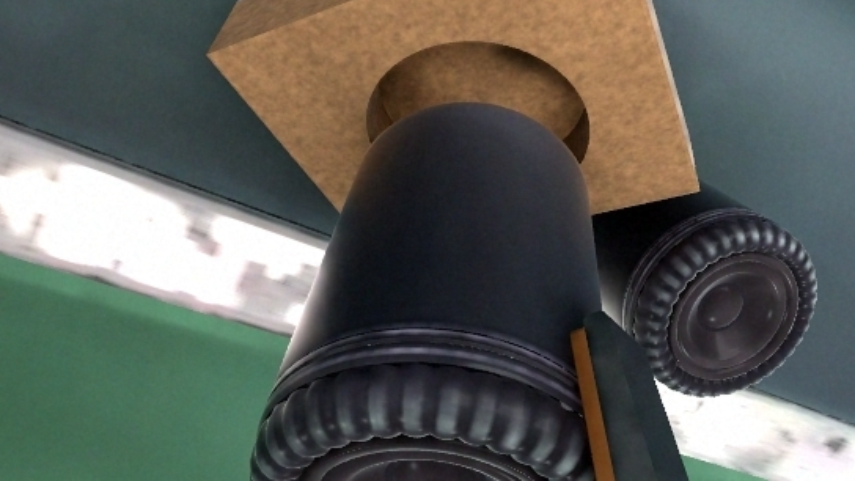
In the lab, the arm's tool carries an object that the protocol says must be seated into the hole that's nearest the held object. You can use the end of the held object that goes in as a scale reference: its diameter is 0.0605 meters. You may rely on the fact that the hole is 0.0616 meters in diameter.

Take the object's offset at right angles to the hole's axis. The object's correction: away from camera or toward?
Toward the camera.
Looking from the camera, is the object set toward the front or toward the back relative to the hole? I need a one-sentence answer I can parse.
It is set toward the back.
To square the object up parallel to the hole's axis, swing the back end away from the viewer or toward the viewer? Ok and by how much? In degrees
10.5° away
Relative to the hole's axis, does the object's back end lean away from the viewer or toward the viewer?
toward
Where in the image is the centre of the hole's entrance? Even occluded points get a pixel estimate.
(476, 135)
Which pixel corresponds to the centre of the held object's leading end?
(471, 196)
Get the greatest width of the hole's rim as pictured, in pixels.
224
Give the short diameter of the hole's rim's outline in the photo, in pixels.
167
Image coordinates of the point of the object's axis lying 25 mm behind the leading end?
(463, 261)
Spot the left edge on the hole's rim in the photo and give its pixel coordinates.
(366, 123)
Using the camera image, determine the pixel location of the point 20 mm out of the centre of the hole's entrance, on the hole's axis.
(470, 188)
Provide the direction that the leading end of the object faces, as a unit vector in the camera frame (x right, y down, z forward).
[0.08, -0.60, 0.80]
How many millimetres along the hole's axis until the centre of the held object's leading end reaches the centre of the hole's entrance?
19 mm
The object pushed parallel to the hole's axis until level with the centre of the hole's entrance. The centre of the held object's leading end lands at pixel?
(477, 147)
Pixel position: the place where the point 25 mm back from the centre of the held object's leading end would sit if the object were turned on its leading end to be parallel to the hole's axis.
(463, 274)
